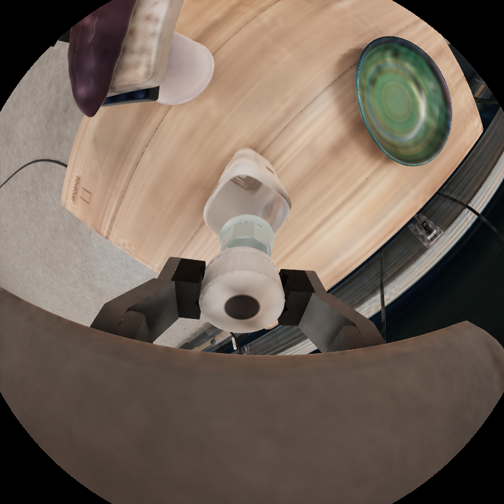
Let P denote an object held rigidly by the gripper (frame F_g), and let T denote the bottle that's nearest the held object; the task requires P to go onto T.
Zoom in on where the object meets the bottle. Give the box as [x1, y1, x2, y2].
[170, 200, 300, 330]
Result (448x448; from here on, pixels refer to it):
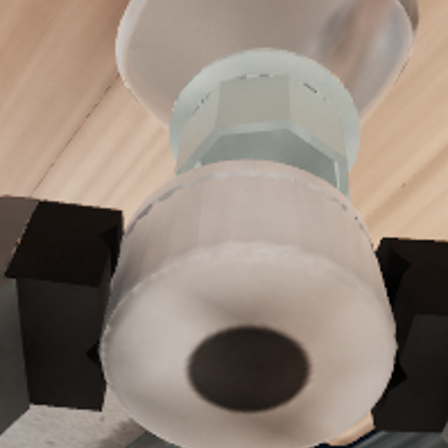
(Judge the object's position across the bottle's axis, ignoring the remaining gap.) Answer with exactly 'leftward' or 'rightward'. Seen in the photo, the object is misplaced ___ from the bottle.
leftward
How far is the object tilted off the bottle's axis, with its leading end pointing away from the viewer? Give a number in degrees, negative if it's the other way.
+6
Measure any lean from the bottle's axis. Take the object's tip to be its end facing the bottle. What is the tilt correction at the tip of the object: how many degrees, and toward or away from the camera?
6° toward the camera
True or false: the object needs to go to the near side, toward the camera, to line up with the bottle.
False
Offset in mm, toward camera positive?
1 mm
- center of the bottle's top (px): (263, 197)
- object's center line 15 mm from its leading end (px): (248, 355)
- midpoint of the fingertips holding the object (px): (247, 263)
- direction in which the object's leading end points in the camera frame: [-0.05, -0.49, 0.87]
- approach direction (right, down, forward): [-0.02, -0.57, 0.82]
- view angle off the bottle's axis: 36 deg
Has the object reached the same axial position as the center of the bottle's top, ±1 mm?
no
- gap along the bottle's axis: 16 mm
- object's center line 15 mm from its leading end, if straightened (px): (243, 365)
